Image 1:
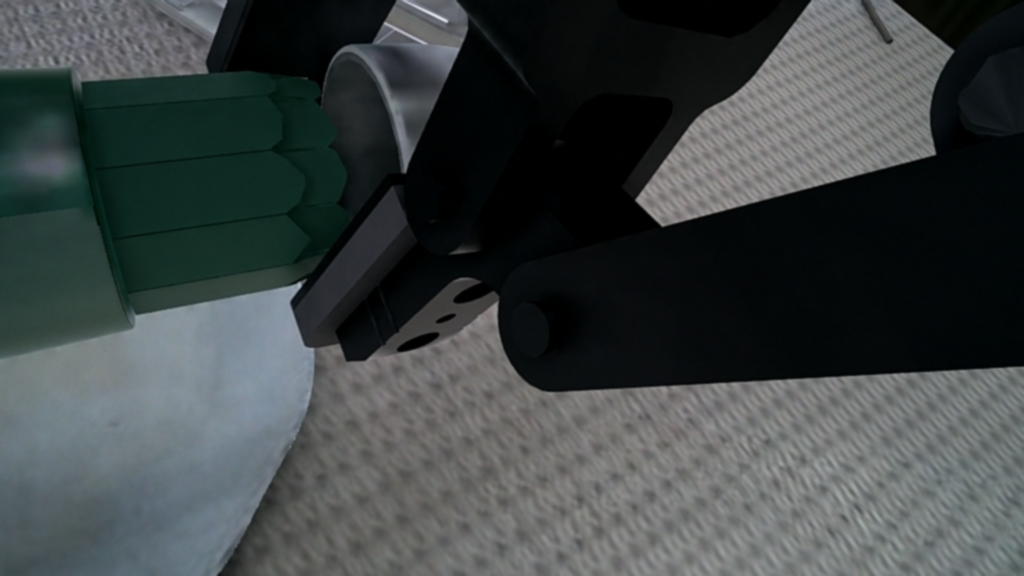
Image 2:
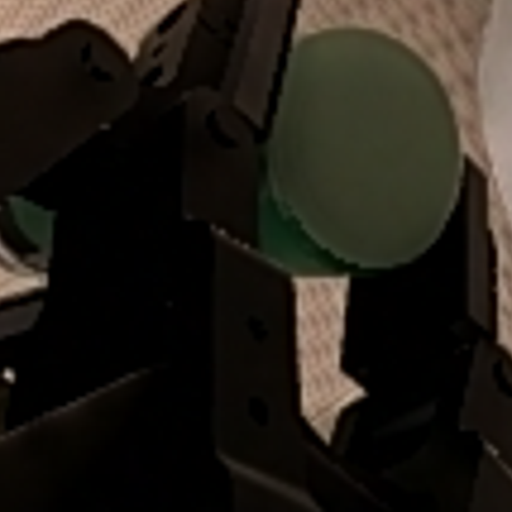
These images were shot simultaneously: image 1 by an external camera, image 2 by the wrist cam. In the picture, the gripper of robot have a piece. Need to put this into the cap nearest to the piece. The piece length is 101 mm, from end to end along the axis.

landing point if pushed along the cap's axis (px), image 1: (359, 169)
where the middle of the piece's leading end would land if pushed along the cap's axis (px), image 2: (62, 189)
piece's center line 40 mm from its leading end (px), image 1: (35, 211)
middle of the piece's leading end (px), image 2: (71, 186)
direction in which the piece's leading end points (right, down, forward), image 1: [0.89, -0.19, 0.41]
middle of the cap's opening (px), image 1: (360, 169)
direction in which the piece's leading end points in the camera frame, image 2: [-0.49, 0.13, 0.86]
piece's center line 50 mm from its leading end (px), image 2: (191, 171)

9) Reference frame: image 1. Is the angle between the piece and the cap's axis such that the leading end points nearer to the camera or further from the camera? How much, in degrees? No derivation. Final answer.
nearer, 6 deg
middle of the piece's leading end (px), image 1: (326, 174)
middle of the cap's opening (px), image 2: (61, 189)
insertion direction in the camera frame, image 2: [-0.41, 0.17, 0.90]
